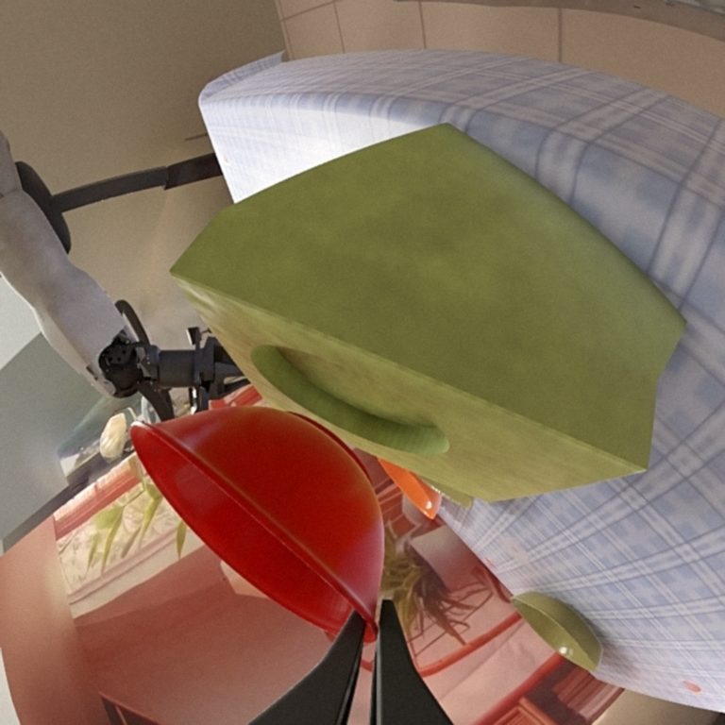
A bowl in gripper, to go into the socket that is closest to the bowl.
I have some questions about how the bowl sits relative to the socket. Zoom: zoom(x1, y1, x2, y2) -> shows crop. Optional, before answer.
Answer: zoom(160, 270, 520, 630)
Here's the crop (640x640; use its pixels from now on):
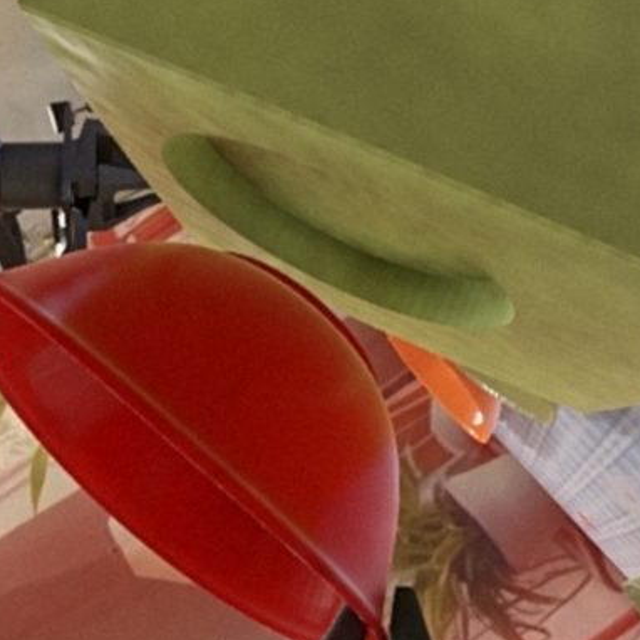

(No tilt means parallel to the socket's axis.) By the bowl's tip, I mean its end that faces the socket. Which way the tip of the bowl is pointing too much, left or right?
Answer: It points too much to the right.

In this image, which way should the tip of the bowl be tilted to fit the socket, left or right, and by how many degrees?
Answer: Left, 13 degrees

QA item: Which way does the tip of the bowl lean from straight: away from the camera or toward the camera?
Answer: The tip leans 25° away from the camera.

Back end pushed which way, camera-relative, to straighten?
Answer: Away from the camera.

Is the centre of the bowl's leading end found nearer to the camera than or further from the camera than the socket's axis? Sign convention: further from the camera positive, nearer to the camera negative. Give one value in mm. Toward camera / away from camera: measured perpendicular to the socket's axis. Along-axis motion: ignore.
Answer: 21

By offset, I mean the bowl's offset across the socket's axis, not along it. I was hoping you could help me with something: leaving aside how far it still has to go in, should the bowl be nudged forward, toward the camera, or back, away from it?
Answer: forward
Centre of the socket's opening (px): [329, 246]
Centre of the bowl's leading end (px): [276, 346]
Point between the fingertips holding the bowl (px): [380, 606]
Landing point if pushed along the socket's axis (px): [317, 263]
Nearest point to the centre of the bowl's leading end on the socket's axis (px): [282, 341]
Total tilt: 27°
